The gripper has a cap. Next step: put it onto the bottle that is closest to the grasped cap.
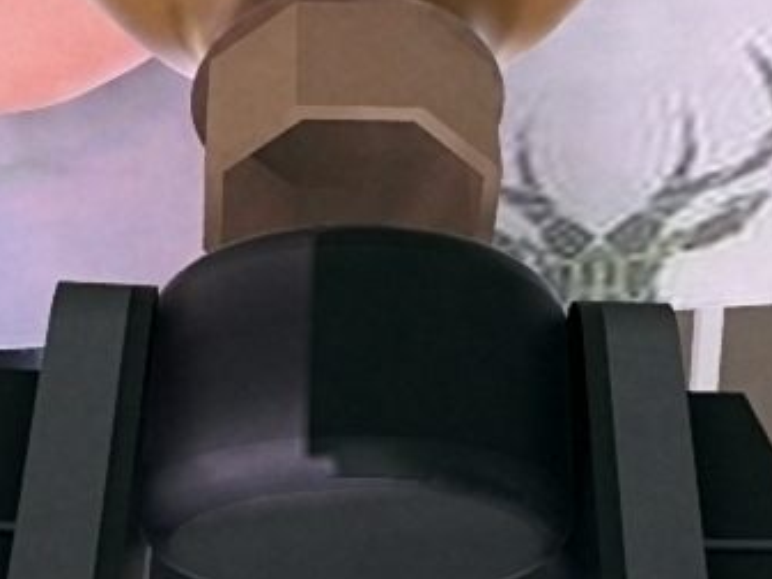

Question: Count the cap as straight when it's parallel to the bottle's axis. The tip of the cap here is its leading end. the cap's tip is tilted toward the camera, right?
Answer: yes

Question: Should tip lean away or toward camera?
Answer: away

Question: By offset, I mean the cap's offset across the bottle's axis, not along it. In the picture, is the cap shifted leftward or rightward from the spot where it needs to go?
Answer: It's shifted rightward.

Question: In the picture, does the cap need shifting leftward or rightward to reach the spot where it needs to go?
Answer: It needs shifting leftward.

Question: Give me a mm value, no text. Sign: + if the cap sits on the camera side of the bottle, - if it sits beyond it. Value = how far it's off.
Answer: 2.8

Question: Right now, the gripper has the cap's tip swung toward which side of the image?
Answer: Right

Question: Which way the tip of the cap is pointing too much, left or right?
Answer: It points too much to the right.

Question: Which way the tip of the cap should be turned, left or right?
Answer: It should be turned to the left.
